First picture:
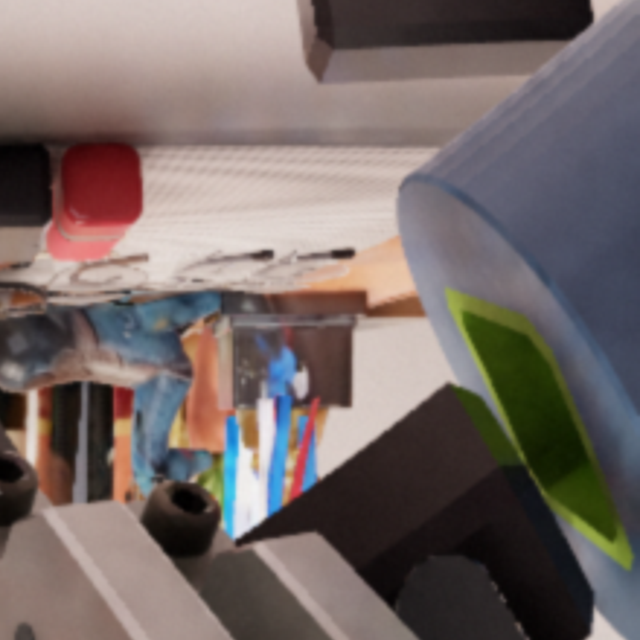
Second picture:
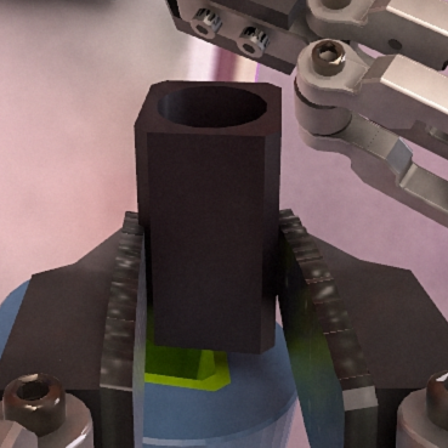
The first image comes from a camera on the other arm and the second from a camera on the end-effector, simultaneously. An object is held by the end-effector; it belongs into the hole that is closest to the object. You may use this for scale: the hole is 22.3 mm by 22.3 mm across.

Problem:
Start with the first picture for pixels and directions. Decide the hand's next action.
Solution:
Tilt the object's back end 12° nearer to the camera, pivoting on its leading end. Twist it 8° anticlockwise, as seen from its back end. Move the object 5.4 mm toward the top of the picture and 8.8 mm further from the camera. Then slide it straight in.

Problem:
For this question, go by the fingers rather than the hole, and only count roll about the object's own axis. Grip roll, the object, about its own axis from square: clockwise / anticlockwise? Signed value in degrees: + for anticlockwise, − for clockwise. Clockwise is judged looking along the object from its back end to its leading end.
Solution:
-8
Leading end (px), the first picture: (539, 492)
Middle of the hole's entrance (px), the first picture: (538, 421)
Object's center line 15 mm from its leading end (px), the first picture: (404, 591)
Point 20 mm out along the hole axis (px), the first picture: (372, 539)
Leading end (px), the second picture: (212, 318)
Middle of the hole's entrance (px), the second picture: (147, 334)
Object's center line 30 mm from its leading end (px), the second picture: (211, 158)
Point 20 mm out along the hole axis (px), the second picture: (165, 228)
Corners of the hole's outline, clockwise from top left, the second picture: (88, 292), (207, 308), (216, 382), (77, 363)
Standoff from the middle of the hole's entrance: 5.4 mm
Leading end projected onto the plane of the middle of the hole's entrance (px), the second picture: (207, 345)
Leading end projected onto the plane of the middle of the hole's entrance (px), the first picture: (585, 457)

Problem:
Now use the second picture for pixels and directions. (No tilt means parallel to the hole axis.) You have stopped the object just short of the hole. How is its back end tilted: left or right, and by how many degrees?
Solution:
Left, 9°

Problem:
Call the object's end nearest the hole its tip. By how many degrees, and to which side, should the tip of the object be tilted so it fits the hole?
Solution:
9° to the left
